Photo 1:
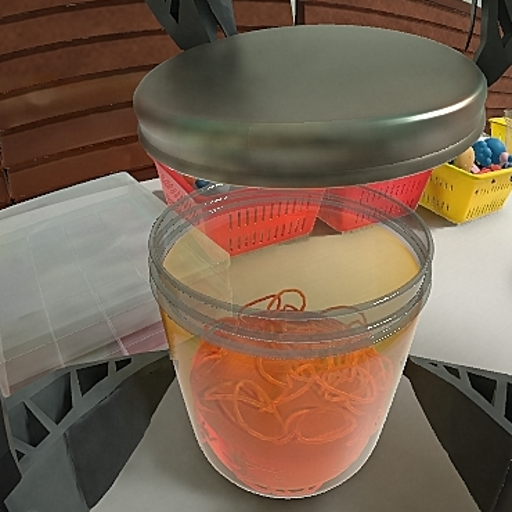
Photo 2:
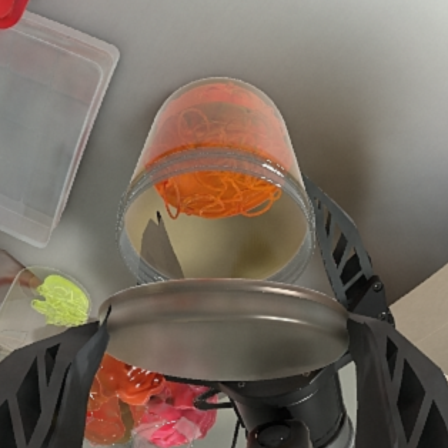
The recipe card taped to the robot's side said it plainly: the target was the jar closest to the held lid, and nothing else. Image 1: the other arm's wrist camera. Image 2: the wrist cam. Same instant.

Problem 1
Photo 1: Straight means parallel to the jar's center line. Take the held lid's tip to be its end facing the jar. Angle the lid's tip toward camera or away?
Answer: toward

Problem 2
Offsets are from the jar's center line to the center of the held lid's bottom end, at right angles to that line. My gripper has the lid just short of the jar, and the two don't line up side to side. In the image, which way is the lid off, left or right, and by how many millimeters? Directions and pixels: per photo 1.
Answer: Right, 3.7 mm

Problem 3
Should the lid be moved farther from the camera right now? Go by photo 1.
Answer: Yes

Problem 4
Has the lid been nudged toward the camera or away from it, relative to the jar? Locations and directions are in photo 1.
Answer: Toward it

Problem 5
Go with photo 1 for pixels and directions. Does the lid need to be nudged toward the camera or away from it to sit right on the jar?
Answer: Away from it

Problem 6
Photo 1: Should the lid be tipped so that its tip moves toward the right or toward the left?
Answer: Its tip should move toward the left.

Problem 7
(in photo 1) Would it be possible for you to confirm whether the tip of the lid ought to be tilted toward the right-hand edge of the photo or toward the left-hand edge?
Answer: It ought to be tilted toward the left-hand edge.
